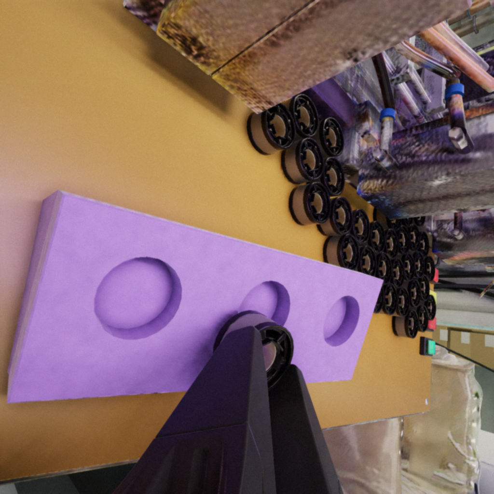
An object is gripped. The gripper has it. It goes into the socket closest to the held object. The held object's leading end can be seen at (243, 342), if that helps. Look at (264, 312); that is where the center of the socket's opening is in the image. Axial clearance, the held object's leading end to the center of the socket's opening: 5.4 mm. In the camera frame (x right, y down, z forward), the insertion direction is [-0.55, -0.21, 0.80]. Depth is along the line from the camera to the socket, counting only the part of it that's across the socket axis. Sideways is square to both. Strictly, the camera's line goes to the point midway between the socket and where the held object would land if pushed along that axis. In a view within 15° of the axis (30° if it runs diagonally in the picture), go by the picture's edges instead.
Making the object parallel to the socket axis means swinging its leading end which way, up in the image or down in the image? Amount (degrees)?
1 degree up

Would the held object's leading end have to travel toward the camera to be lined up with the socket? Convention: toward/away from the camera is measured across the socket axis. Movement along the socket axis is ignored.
No

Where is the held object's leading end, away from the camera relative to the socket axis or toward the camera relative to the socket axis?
Toward

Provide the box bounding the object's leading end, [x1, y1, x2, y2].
[212, 310, 270, 375]

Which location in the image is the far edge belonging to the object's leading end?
(262, 355)

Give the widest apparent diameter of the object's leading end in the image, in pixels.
71

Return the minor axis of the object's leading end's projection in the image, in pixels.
50

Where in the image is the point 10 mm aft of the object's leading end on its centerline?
(259, 355)

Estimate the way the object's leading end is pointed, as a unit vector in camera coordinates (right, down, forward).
[-0.57, -0.21, 0.79]

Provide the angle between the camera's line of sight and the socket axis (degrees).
44

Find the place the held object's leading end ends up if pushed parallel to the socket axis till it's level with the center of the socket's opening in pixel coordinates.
(235, 336)

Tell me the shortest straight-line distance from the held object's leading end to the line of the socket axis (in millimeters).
15.4
